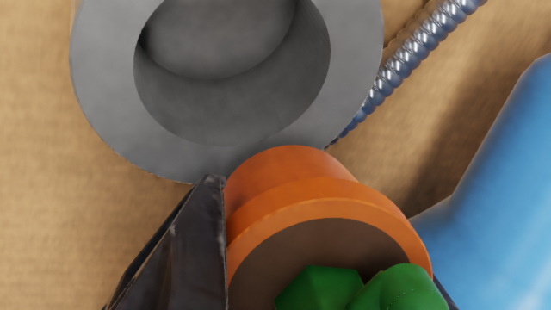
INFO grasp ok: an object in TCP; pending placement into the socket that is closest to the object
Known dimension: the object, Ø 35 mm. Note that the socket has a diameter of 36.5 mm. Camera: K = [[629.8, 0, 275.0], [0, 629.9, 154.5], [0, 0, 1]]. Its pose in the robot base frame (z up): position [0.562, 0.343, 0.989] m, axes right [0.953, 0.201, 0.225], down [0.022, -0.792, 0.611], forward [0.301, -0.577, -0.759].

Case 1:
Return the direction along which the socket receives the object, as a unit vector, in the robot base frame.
[0.00, 0.00, -1.00]
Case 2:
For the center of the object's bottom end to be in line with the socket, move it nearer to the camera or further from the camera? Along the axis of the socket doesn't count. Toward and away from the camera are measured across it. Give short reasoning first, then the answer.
Leading end at [287, 209], socket at [234, 67]
Gap along the axis ≈ 14.9 mm
Pushed straight in, it lands at [270, 161]
Its miss has a component of 100.4 px further from the camera
Scale that way ≈ 4.1 px/mm
Offset = 100.4 / 4.1 = 24.5 mm
Answer: nearer
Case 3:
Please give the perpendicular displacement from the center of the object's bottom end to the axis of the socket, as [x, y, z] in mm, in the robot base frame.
[-11.3, 21.7, 0.0]
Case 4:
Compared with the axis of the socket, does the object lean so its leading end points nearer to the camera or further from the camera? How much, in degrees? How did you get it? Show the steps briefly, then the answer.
If it were straight, the object would be seen about 46° from end-on
It's seen about 30° from end-on
Its tail end leans 46 - 30 = 16° nearer to the camera, so its leading end points further from the camera
Answer: further, 16 deg
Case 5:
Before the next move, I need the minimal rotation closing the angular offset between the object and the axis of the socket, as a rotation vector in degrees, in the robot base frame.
[14, 7, 0]
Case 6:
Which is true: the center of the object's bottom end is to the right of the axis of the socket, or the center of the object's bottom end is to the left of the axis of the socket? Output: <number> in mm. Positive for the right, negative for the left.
0.4
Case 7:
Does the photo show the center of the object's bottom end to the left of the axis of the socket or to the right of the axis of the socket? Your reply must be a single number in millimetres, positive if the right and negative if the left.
0.4
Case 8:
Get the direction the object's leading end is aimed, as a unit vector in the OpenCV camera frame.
[-0.16, -0.40, 0.90]
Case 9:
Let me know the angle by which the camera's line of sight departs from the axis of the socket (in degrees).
32 deg
